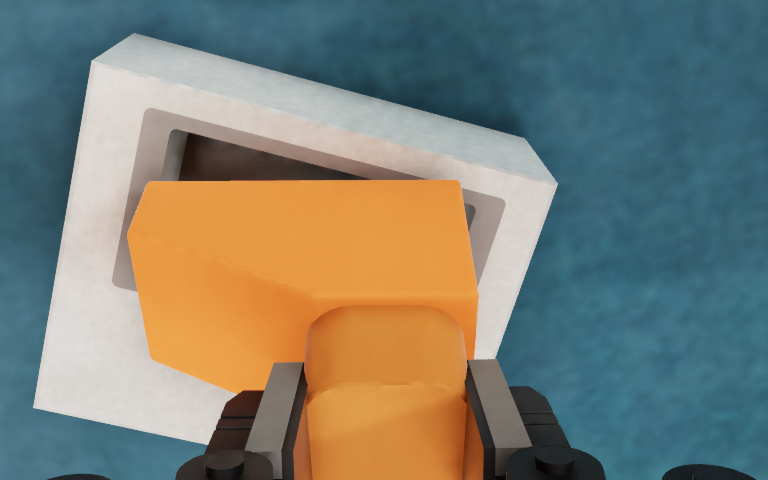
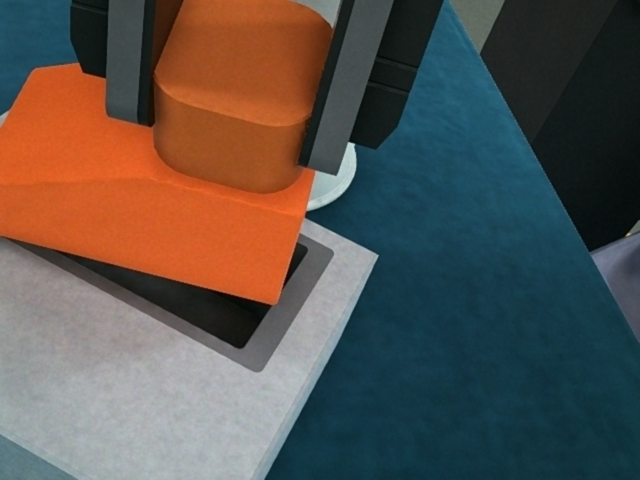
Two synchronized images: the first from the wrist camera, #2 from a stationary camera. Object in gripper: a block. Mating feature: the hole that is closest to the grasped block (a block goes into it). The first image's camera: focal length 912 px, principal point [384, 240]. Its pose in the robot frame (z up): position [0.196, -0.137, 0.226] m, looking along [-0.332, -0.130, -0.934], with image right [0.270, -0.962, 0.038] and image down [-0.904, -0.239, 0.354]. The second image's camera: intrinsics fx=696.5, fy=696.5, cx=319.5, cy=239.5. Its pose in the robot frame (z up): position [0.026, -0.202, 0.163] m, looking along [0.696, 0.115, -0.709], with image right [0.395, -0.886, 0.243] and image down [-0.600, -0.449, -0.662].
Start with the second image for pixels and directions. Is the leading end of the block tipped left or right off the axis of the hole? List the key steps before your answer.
Leading end at [157, 210]
30 mm back along its center line: [154, 128]
If it were straight, that would be at [168, 105]
The difference has a component of 12.0 px left
At about 5.27 px/mm, that's 12.0 / 5.27 = 2.3 mm
Its rear end leans asin(2.3 / 30) = 4° that way, so its leading end points right
Answer: right
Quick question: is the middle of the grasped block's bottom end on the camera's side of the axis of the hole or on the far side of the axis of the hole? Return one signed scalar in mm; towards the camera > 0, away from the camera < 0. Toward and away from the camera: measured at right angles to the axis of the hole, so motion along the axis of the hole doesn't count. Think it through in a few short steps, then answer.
The second image: leading end at [157, 210], hole at [152, 229]
The first image: leading end at [307, 245], hole at [307, 243]
Let g be the gap along the axis, d the offset away from the second image's camera, and s the offset to the right in the second image
s ≈ 0.6 mm
In the second image it looks 4.6 mm out along the axis: 0.68 g + 0.74 d = 4.6
In the first image it looks 0.4 mm out along the axis: 0.36 g - 0.87 d - 0.33 s = 0.4
Solving: g = 5.2 mm, d = 1.5 mm
Answer: -1.5
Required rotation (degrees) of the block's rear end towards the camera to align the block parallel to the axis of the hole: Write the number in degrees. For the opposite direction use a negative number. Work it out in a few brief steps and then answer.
Leading end at [157, 210]
30 mm back along its center line: [154, 128]
If it were straight, that would be at [168, 105]
The difference has a component of 21.5 px towards the camera
At about 3.22 px/mm, that's 21.5 / 3.22 = 6.7 mm
Its rear end leans asin(6.7 / 30) = 13° that way, so its leading end points away from the camera
Answer: -13
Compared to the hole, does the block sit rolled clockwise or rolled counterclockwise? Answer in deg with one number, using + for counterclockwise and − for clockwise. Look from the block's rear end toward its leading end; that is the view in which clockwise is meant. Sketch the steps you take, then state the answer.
Across its leading end, its midline runs from [19, 174] to [291, 245]
Matched to the hole, that would run from [39, 145] to [278, 276]
So it's rolled about 16° counterclockwise
Answer: 16
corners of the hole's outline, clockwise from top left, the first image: [170, 127], [477, 206], [430, 347], [140, 279]
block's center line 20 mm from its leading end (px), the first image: [301, 303]
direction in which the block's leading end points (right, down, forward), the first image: [-0.01, -0.56, 0.83]
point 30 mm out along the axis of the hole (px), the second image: [163, 130]
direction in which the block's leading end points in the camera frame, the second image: [-0.18, 0.49, 0.86]
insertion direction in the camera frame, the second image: [-0.24, 0.66, 0.71]
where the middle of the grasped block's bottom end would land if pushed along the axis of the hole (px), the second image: [155, 225]
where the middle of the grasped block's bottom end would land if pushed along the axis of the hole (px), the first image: [308, 236]
